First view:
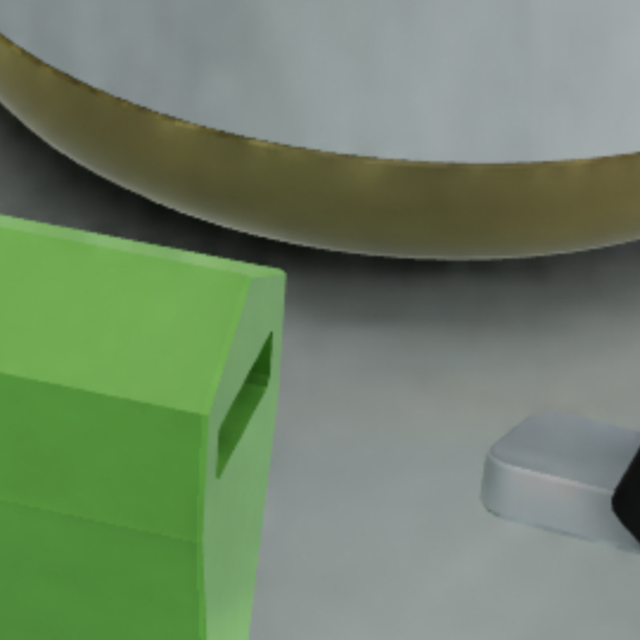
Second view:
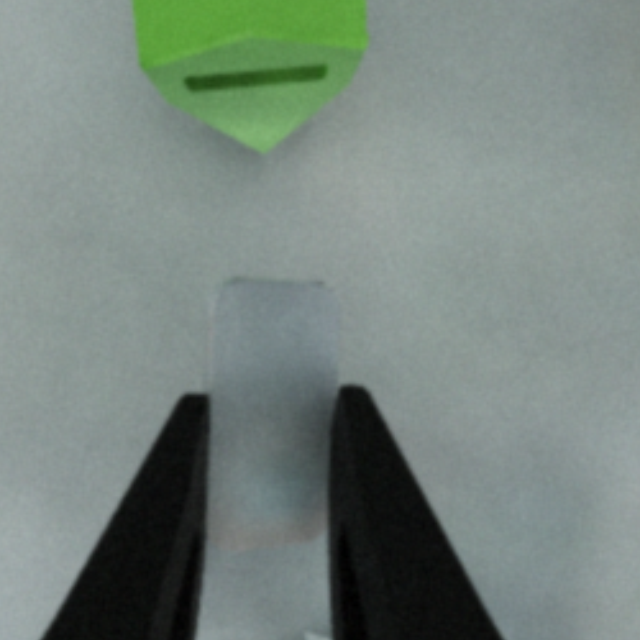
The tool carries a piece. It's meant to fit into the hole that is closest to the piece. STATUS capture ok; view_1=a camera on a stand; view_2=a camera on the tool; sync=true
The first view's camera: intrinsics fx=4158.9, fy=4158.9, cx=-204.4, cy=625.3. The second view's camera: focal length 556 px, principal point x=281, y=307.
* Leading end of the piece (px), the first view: x=502, y=457
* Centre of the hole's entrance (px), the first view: x=244, y=405
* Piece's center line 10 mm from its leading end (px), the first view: x=601, y=482
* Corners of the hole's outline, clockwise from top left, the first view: x=273, y=327, x=269, y=382, x=215, y=484, x=218, y=428
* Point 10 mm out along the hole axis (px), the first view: x=343, y=425
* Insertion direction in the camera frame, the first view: [-0.93, -0.21, 0.30]
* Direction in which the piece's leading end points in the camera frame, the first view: [-0.87, -0.25, 0.42]
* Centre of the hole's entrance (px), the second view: x=256, y=78
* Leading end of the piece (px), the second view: x=274, y=278
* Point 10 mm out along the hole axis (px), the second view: x=263, y=158
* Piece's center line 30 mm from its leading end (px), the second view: x=266, y=496
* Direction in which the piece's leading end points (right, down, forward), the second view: [0.04, -1.00, -0.07]
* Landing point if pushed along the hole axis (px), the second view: x=255, y=78
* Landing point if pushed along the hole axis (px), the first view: x=244, y=404
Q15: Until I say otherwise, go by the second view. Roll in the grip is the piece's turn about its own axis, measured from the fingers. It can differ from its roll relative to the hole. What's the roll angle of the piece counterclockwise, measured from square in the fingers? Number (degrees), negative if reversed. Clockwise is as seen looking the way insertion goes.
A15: -15.1
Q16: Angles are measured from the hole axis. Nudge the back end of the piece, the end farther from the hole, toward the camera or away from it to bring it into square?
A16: Away from it
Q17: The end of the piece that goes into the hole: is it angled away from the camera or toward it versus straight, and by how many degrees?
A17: Away from the camera, 2.7°
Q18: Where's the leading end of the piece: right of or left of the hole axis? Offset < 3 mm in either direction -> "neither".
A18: neither
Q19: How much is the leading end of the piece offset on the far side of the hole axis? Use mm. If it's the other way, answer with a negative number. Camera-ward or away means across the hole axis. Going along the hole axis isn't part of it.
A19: -0.2
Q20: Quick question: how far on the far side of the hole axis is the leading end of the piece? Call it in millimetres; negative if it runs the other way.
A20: -0.2
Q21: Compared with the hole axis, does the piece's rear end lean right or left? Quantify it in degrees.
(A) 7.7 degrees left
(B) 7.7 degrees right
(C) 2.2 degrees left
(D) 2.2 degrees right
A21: A
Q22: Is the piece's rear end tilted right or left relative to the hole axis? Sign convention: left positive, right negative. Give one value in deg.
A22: 7.7
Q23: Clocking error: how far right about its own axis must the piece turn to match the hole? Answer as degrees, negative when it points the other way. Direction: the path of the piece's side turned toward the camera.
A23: -15.6
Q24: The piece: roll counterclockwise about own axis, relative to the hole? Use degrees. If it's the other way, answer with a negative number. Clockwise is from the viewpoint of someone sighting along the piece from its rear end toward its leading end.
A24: -15.6
